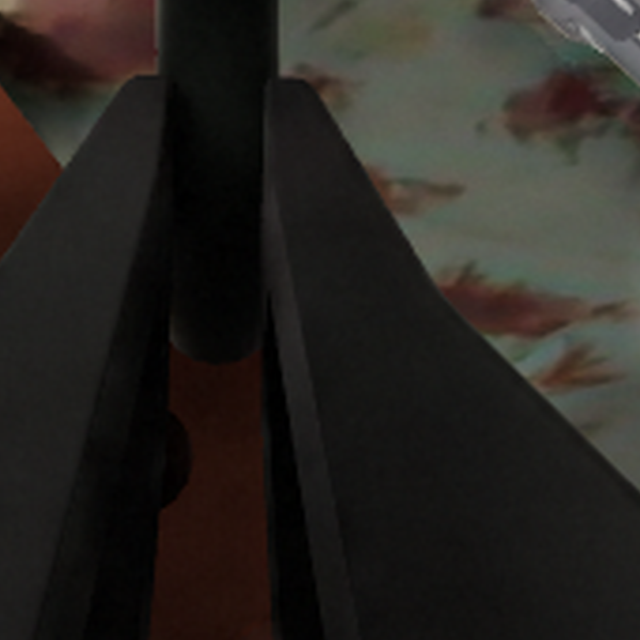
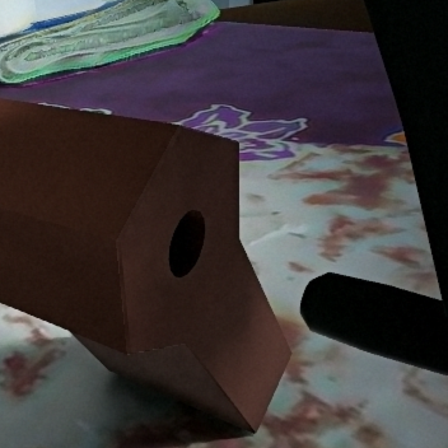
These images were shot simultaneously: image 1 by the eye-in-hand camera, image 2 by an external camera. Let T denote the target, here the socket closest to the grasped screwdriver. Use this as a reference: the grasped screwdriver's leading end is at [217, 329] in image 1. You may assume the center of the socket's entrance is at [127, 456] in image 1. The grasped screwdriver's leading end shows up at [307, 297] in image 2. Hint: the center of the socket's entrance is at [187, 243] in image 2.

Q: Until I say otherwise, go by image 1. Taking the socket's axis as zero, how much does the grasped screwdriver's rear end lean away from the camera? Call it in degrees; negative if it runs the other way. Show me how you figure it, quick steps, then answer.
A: If it were straight, the grasped screwdriver would be seen about 33° from end-on
It's seen about 34° from end-on
Its rear end leans 34 - 33 = 1° farther from the camera, so its leading end points closer to the camera
Final answer: 1
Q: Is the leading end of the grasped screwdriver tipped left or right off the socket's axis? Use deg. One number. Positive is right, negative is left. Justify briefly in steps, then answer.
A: Leading end at [217, 329]
30 mm back along its center line: [218, 97]
If it were straight, that would be at [225, 103]
The difference has a component of 7.0 px left
At about 13.55 px/mm, that's 7.0 / 13.55 = 0.5 mm
Its rear end leans asin(0.5 / 30) = 1° that way, so its leading end points right
Final answer: 1
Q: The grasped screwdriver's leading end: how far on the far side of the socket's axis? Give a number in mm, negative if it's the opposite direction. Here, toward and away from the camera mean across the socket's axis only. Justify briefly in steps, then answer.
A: Image 1: leading end at [217, 329], socket at [127, 456]
Image 2: leading end at [307, 297], socket at [187, 243]
Let g be the gap along the axis, d the offset away from image 1's camera, and s the offset to the right in image 1
s ≈ 8.4 mm
In image 1 it looks 10.0 mm out along the axis: 0.48 g + 0.88 d - 0.05 s = 10.0
In image 2 it looks 19.3 mm out along the axis: 0.9 g + 0.24 d - 0.36 s = 19.3
Solving: g = 25.3 mm, d = -2.0 mm
Final answer: -2.0
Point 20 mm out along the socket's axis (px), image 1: [122, 345]
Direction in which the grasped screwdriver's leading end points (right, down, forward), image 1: [0.01, 0.73, 0.68]
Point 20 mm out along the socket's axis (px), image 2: [296, 273]
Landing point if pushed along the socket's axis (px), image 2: [162, 256]
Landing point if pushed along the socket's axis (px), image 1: [213, 473]
